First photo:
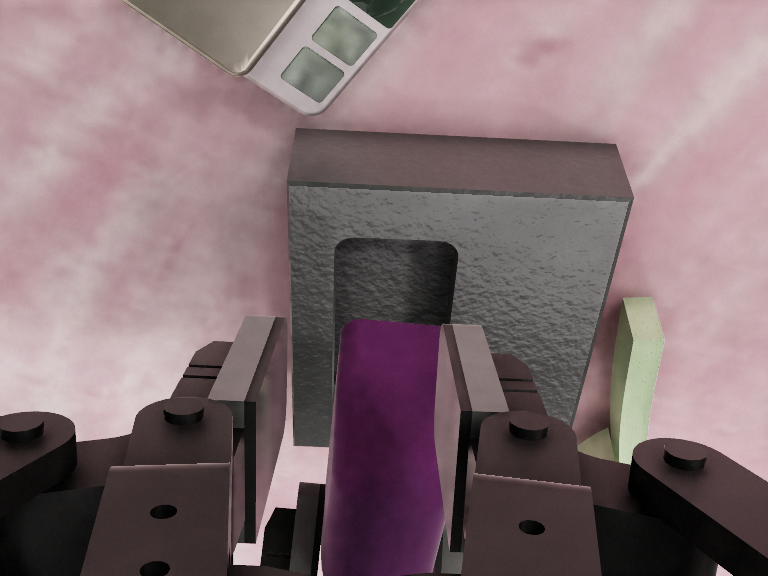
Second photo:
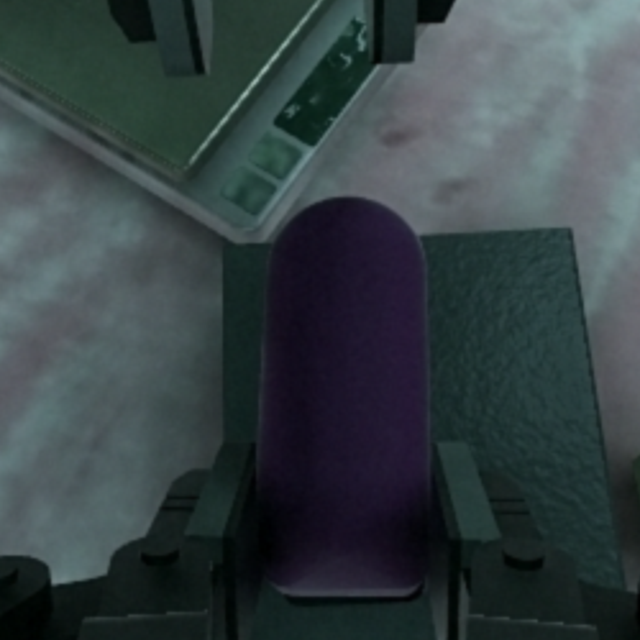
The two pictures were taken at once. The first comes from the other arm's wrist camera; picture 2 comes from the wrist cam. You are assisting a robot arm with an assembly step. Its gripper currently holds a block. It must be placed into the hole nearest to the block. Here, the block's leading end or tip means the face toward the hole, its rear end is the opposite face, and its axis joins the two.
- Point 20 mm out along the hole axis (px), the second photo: (346, 418)
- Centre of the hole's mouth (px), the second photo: (346, 442)

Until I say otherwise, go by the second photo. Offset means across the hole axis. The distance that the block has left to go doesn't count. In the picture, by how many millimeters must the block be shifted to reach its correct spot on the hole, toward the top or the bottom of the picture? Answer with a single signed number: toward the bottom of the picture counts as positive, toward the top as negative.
-2 mm

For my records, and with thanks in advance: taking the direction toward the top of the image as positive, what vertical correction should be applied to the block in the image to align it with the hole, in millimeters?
+2 mm
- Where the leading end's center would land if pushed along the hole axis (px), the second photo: (346, 450)
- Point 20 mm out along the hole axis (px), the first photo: (389, 393)

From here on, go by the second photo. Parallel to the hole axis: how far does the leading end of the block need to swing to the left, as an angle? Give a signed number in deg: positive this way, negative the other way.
1
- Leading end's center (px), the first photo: (388, 416)

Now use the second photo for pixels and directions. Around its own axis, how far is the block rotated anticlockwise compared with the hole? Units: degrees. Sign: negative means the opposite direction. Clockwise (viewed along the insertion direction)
-3

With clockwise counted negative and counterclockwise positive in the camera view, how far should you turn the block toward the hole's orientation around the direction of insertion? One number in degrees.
+3°
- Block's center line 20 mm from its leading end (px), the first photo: (386, 481)

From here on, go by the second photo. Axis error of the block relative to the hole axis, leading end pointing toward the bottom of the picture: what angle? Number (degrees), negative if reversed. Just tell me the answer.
0
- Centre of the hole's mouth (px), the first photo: (390, 339)
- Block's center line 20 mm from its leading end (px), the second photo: (345, 388)
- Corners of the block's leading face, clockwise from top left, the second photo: (278, 264), (416, 264), (424, 597), (267, 595)
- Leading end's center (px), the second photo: (346, 419)
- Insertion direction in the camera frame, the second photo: [0.04, 0.34, 0.94]
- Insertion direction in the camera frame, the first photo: [0.02, -0.65, 0.76]
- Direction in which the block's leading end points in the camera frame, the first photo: [0.03, -0.64, 0.77]
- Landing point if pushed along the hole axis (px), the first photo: (389, 343)
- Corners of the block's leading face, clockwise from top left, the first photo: (342, 314), (463, 326), (426, 500), (324, 491)
